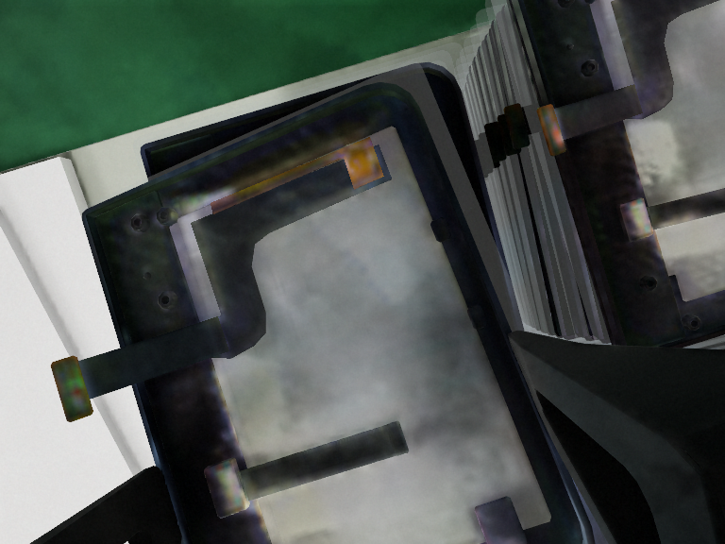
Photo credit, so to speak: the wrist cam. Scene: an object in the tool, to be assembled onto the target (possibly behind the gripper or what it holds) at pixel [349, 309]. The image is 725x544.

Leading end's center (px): (324, 369)
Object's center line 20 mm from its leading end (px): (301, 378)
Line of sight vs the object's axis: 15°
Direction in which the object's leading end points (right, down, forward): [0.17, 0.09, 0.98]
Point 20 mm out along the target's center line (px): (343, 320)
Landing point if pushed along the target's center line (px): (331, 354)
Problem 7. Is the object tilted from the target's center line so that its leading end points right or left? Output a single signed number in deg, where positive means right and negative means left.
7
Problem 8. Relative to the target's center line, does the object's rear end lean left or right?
Left
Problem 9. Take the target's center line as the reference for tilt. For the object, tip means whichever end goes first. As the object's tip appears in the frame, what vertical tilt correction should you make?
Tip tilted up
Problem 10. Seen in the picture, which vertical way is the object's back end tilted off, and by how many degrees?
Up, 8°
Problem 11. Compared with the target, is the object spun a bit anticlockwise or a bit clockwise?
anticlockwise
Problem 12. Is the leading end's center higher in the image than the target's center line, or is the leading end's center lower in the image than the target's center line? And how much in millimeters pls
Lower, 13 mm
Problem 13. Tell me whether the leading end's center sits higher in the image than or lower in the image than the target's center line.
Lower
